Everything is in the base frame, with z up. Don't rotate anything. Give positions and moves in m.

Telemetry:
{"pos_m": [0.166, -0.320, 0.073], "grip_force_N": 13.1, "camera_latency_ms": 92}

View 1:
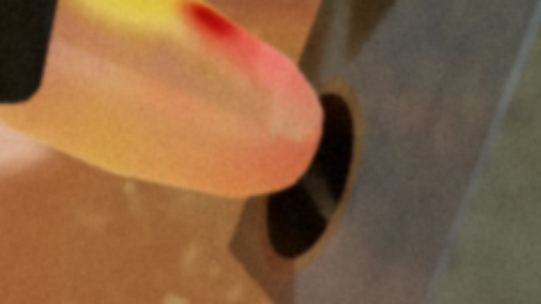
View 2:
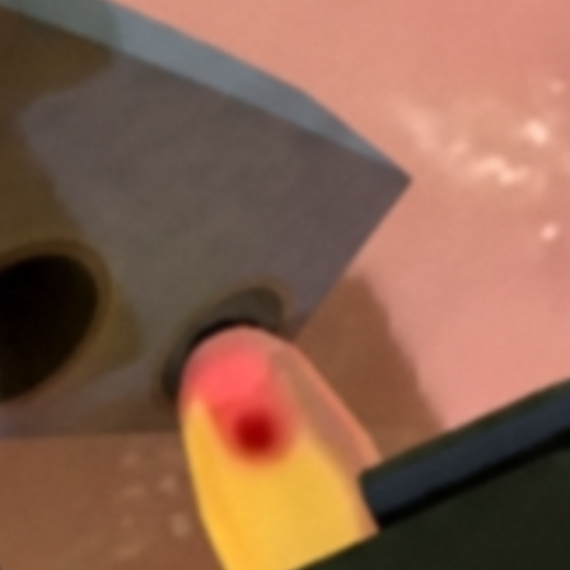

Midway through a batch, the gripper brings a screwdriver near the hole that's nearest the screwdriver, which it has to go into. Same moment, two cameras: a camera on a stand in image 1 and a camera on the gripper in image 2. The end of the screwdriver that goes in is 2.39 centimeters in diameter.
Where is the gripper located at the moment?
[0.166, -0.320, 0.073]

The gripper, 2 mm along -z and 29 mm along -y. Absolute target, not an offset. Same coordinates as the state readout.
[0.166, -0.349, 0.071]

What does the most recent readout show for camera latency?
92 ms
